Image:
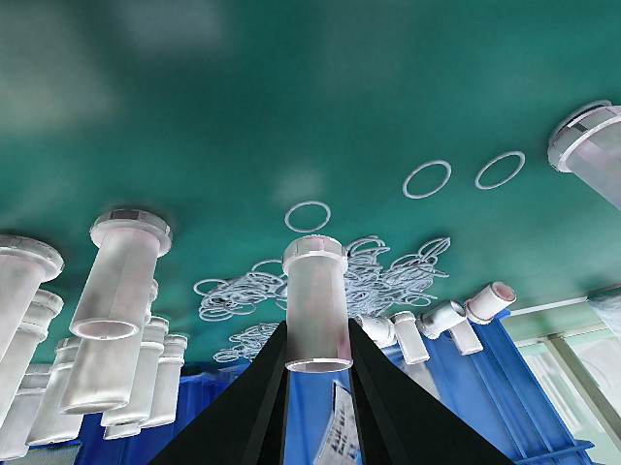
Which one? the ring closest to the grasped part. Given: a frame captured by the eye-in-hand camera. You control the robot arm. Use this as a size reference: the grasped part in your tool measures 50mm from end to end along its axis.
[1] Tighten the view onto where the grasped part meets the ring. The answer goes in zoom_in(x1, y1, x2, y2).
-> zoom_in(200, 180, 430, 410)
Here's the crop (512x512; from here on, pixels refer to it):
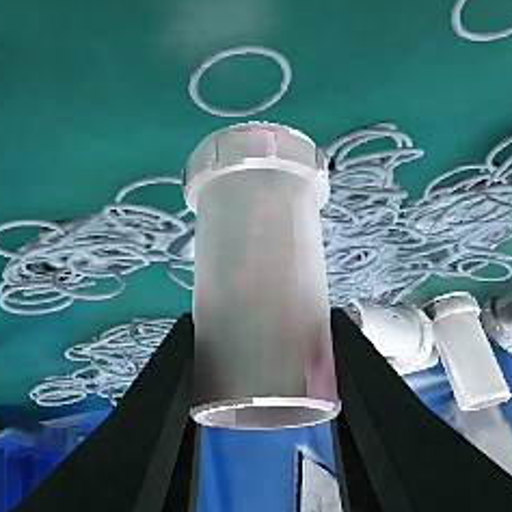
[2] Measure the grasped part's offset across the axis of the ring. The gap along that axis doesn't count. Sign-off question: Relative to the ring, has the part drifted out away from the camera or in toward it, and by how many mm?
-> Out away from the camera, 2 mm
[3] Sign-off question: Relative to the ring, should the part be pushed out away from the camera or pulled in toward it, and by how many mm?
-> In toward the camera, 2 mm
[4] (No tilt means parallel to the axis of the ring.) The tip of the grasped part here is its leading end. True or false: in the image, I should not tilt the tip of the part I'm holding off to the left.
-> False
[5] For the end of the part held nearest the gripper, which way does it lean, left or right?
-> left
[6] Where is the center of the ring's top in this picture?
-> [241, 85]
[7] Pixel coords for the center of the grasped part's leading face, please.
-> [255, 156]
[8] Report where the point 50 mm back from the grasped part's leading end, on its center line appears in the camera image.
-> [265, 414]
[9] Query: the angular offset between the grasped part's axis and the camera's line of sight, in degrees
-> 57.3 deg
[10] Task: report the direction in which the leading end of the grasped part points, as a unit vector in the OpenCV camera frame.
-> [-0.02, -0.80, 0.60]
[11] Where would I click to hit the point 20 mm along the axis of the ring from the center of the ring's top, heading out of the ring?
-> [257, 155]
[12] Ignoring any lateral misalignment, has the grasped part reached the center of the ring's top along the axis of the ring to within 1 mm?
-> No
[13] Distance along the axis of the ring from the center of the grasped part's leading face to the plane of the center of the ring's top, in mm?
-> 19 mm
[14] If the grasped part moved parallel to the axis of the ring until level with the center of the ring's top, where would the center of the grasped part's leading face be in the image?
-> [240, 90]
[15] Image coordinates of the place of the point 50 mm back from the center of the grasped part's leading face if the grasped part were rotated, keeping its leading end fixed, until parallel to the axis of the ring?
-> [314, 408]
